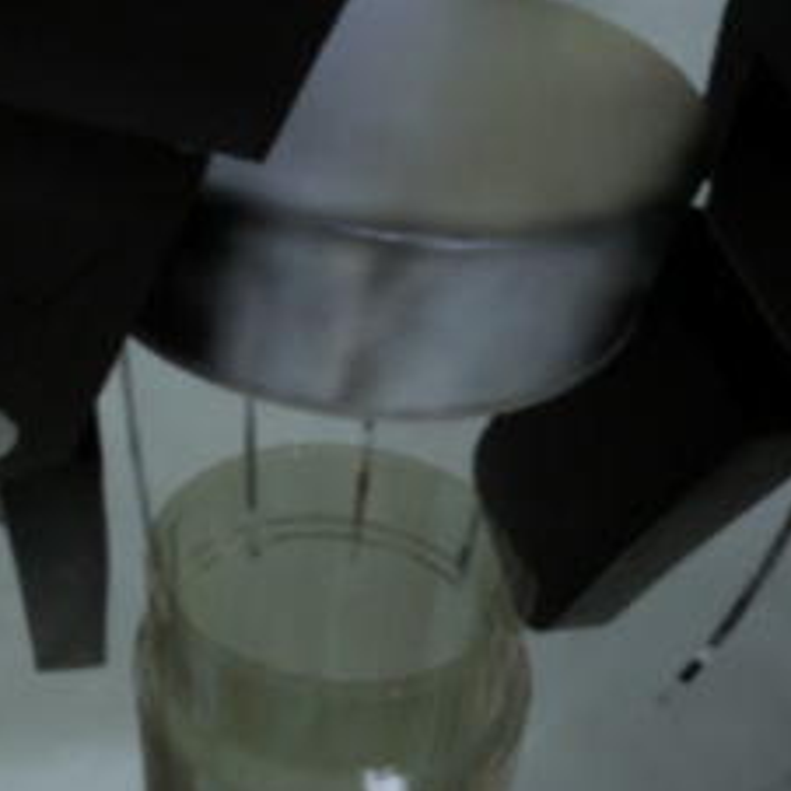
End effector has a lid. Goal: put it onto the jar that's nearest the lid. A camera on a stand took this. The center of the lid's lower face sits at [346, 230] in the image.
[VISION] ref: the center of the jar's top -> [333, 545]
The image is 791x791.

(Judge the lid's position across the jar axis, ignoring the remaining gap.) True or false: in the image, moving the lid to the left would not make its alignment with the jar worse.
False

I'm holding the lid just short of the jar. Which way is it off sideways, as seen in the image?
Left.

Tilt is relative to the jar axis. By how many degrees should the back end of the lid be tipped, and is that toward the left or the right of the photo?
7°, toward the left.

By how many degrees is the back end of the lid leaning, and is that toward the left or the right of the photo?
7°, toward the right.

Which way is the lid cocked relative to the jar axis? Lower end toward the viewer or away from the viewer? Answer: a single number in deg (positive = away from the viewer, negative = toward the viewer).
12

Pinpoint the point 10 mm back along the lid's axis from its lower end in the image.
[371, 110]

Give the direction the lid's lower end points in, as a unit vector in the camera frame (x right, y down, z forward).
[-0.04, 0.69, 0.72]

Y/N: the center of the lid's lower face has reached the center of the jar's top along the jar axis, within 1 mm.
No

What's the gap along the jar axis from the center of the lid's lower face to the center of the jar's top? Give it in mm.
33.5 mm

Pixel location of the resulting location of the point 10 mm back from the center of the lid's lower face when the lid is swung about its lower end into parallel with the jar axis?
[355, 100]

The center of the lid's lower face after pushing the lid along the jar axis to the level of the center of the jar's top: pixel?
[324, 550]

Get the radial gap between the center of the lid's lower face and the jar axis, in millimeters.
1.2 mm
